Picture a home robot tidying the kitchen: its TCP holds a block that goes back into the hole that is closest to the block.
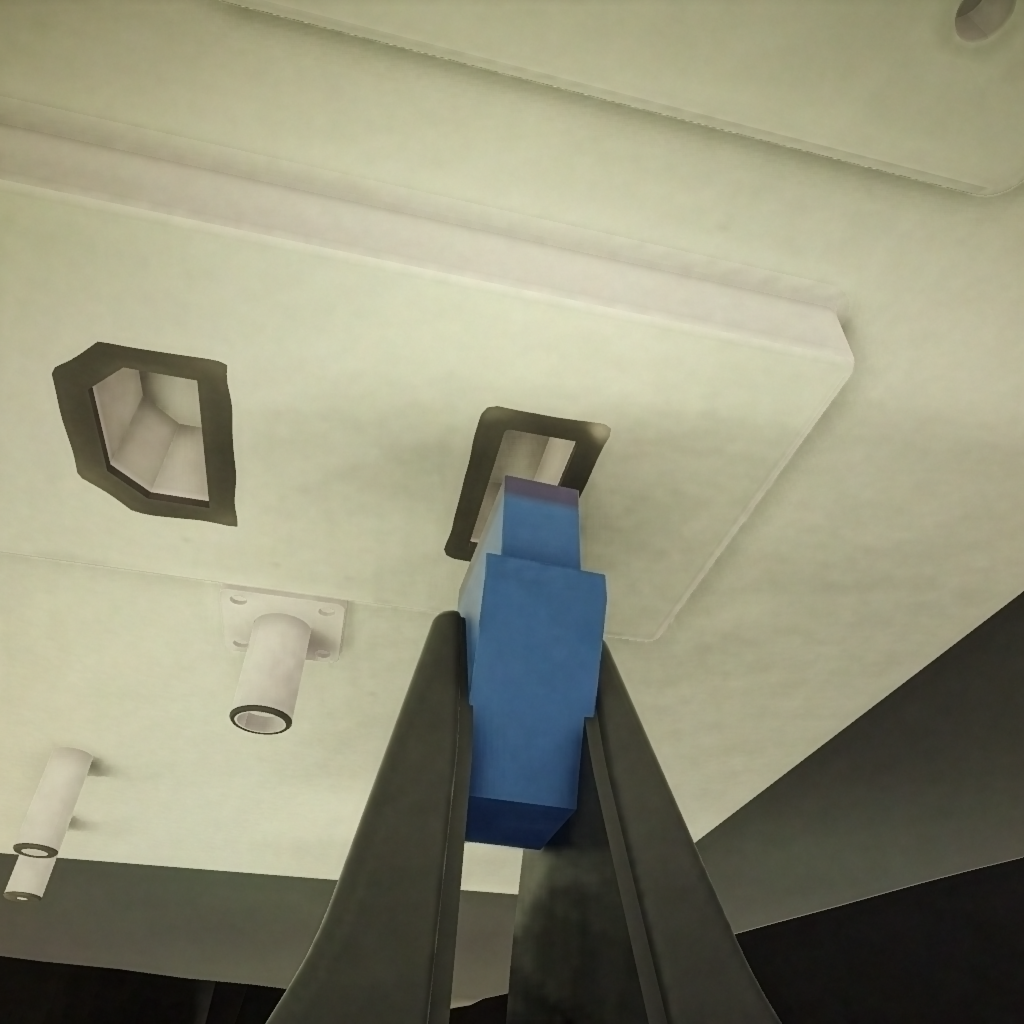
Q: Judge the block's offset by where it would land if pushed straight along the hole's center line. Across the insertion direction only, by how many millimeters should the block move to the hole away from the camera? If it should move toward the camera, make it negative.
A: +4.2 mm
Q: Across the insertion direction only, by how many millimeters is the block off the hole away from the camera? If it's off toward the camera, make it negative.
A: -4.2 mm
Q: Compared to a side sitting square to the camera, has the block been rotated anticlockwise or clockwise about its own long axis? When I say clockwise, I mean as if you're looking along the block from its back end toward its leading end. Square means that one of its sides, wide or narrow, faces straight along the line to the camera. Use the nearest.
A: clockwise
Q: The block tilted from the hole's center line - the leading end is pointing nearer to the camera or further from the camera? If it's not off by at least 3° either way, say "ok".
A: ok
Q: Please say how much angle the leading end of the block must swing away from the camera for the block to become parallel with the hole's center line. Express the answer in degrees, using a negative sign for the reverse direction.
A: 0
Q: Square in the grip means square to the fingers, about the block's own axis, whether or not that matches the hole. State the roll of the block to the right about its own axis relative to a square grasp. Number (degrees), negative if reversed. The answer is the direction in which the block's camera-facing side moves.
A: 2
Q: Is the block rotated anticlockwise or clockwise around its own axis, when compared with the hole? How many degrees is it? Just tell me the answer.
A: 2° clockwise
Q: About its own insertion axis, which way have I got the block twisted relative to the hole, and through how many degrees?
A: Clockwise, through 2 degrees.
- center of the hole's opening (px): (518, 499)
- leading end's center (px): (513, 544)
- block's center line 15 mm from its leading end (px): (508, 690)
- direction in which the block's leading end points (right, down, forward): [0.03, -0.77, 0.64]
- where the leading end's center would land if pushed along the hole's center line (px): (515, 472)
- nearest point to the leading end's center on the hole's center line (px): (518, 570)
